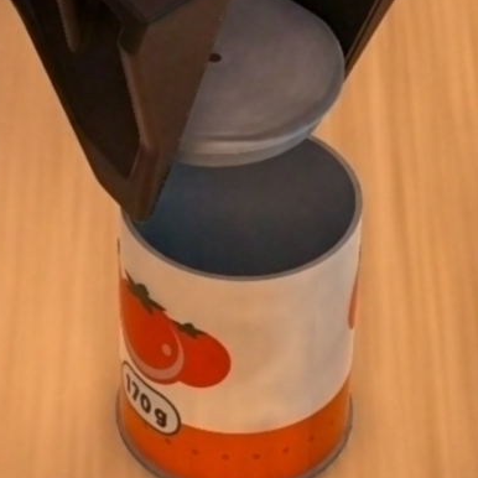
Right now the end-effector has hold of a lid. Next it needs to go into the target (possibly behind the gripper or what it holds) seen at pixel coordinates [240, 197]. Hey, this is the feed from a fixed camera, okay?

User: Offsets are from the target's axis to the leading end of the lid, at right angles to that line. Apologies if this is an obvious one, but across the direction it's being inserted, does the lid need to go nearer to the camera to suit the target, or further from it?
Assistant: nearer
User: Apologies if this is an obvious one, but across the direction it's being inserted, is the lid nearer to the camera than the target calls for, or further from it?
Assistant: further
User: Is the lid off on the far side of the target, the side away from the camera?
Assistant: Yes
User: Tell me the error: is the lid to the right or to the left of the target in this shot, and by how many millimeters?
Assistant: To the left, 5 millimeters
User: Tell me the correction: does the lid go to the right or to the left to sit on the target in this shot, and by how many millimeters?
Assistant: To the right, 5 millimeters
